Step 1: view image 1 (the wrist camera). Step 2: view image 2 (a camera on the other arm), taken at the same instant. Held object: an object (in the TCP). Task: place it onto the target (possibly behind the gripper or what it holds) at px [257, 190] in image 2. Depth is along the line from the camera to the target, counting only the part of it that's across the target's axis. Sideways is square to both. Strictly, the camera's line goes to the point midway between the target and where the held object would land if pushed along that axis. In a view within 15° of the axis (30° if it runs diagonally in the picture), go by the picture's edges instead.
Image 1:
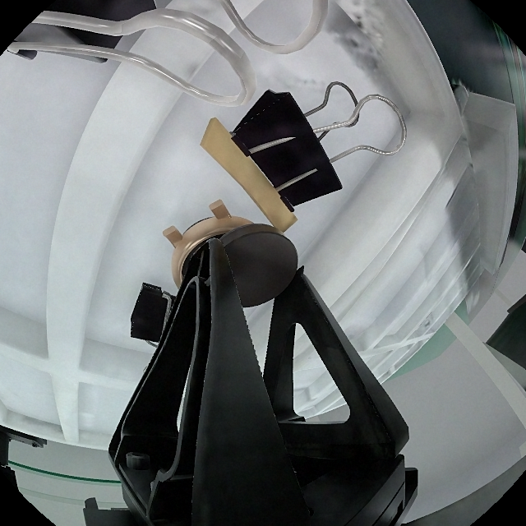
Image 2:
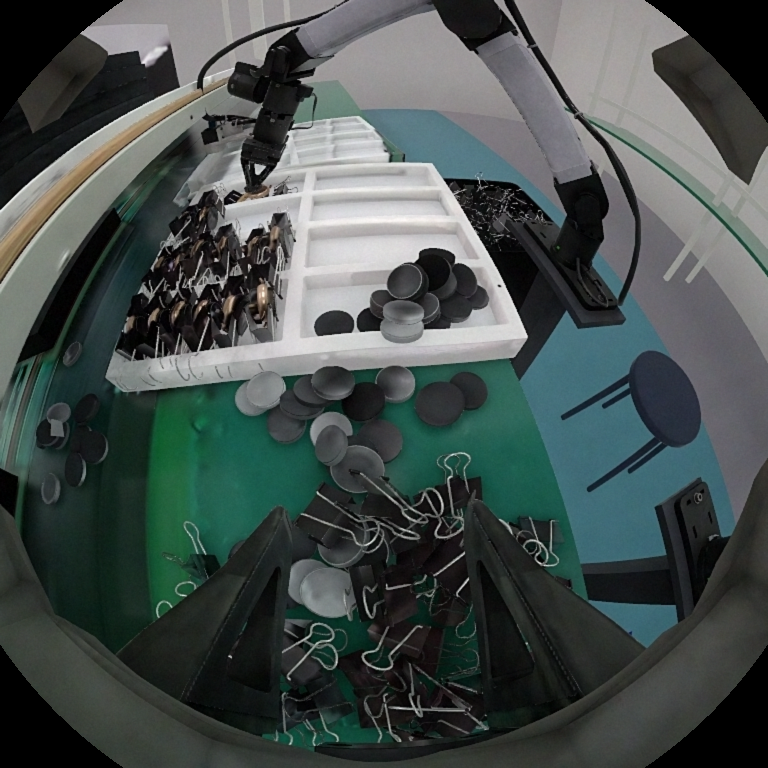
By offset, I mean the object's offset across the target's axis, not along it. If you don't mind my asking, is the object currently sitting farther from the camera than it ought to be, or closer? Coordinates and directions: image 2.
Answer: farther

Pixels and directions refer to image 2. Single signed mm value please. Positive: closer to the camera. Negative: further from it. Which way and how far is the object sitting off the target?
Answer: -7

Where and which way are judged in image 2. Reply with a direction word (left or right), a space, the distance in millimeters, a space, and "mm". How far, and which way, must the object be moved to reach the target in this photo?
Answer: right 7 mm

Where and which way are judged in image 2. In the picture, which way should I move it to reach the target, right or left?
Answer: right
